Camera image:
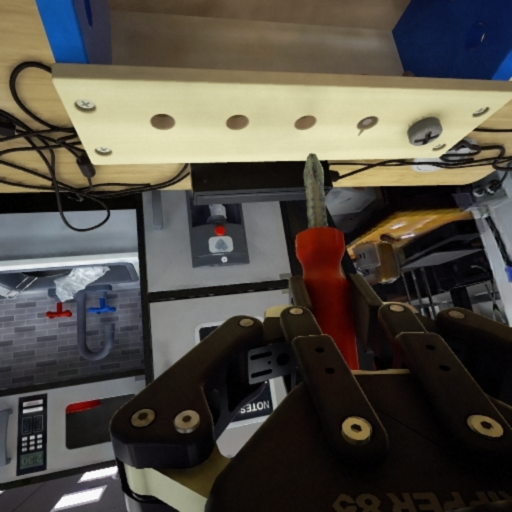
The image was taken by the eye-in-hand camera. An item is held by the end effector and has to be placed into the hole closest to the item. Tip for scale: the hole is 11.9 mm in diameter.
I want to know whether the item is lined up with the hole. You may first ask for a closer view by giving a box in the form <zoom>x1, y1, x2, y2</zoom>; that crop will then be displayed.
<zoom>250, 80, 370, 200</zoom>
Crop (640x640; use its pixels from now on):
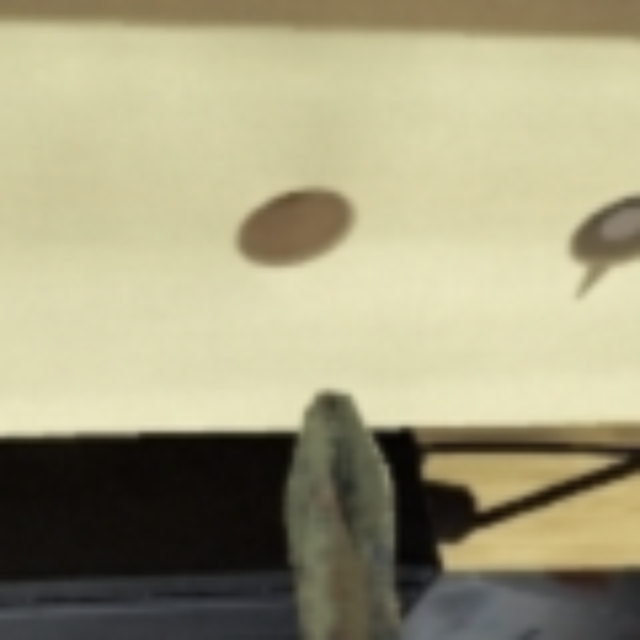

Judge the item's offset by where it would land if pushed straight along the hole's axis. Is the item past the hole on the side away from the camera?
Yes

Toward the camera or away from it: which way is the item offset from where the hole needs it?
Away

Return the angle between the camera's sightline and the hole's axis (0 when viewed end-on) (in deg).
55°

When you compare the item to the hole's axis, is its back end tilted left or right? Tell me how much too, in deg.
Left, 5°

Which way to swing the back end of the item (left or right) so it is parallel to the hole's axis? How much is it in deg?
Right, 5°

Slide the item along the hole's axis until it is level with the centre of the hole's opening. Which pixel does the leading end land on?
(298, 249)

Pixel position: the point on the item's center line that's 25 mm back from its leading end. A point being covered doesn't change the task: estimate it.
(346, 599)

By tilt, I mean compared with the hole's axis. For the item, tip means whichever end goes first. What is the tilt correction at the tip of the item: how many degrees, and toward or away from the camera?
8° toward the camera

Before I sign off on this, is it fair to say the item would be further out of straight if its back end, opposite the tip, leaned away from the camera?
No

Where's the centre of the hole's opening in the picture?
(296, 229)

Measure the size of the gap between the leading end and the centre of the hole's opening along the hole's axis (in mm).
19 mm
